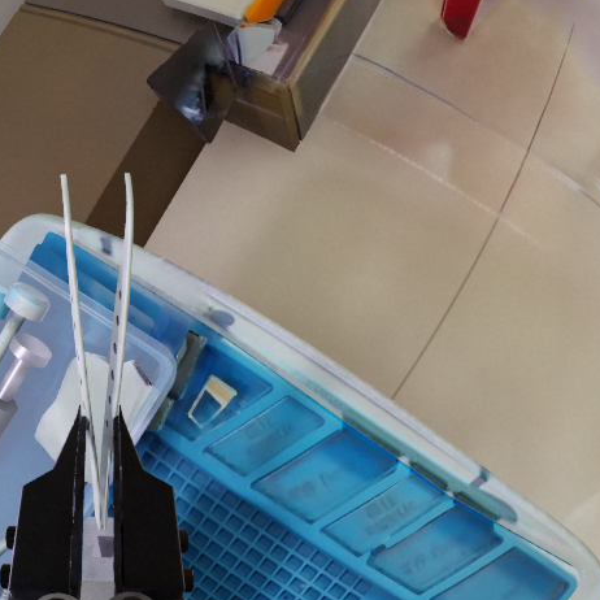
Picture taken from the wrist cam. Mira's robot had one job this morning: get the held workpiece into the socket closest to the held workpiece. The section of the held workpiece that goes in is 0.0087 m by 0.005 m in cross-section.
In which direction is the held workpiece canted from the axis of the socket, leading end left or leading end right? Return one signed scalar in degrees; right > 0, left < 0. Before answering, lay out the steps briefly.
Leading end at [101, 521]
50 mm back along its center line: [99, 401]
If it were straight, that would be at [79, 388]
The difference has a component of 17.4 px right
At about 3.56 px/mm, that's 17.4 / 3.56 = 4.9 mm
Its rear end leans asin(4.9 / 50) = 6° that way, so its leading end points left
Final answer: -6

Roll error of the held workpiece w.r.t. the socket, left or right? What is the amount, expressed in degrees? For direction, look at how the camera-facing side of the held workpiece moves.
23 degrees right

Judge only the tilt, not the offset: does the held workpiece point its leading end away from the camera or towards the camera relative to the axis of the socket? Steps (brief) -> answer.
Leading end at [101, 521]
50 mm back along its center line: [99, 401]
If it were straight, that would be at [79, 388]
The difference has a component of 13.1 px towards the camera
At about 1.48 px/mm, that's 13.1 / 1.48 = 8.9 mm
Its rear end leans asin(8.9 / 50) = 10° that way, so its leading end points away from the camera
Final answer: Away

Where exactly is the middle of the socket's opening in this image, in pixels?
[104, 546]

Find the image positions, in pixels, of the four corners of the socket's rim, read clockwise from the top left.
[97, 535], [118, 536], [111, 557], [90, 556]

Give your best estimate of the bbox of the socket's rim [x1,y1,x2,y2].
[90, 535, 118, 557]

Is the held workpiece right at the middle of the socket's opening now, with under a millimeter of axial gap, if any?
No

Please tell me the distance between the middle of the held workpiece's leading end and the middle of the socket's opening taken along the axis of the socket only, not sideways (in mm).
11.6

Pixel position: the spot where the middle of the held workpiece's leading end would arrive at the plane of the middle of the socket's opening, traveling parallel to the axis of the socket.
[105, 546]

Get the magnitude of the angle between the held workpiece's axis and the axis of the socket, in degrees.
12
